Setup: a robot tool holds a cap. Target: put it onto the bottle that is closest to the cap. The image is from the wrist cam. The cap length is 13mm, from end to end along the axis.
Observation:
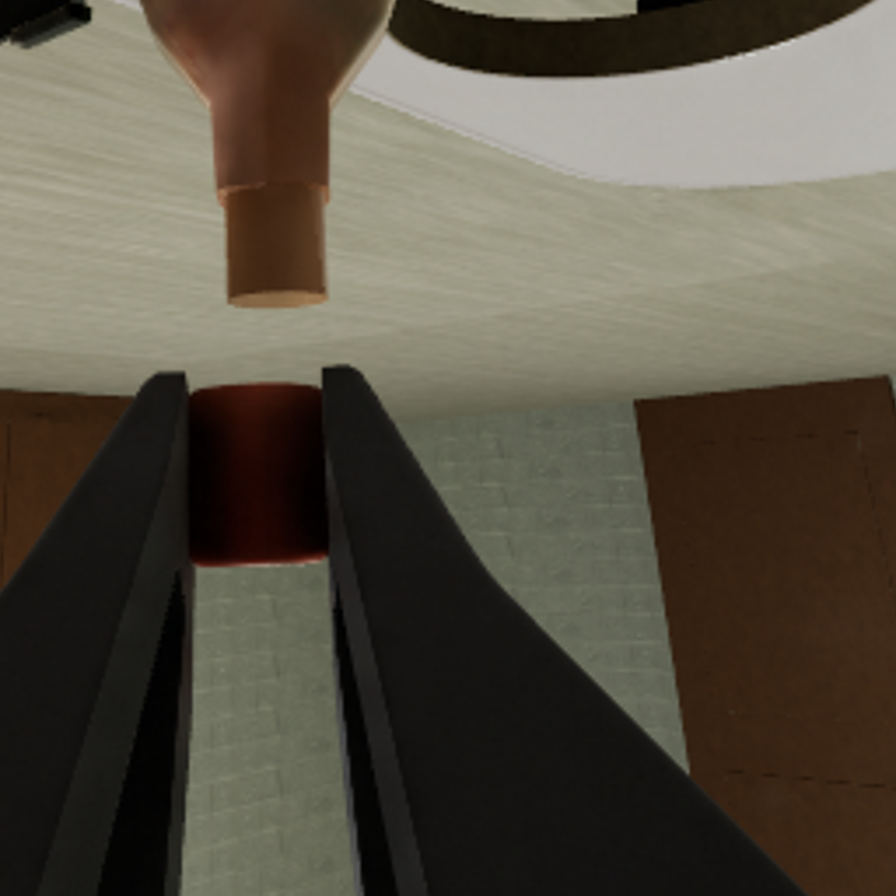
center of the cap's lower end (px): x=255, y=389
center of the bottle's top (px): x=277, y=300
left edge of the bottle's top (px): x=225, y=302
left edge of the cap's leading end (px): x=181, y=392
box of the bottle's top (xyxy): [226, 291, 328, 308]
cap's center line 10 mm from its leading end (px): x=258, y=518
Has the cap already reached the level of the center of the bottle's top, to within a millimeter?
no
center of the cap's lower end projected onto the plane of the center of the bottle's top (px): x=253, y=298
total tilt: 0 degrees
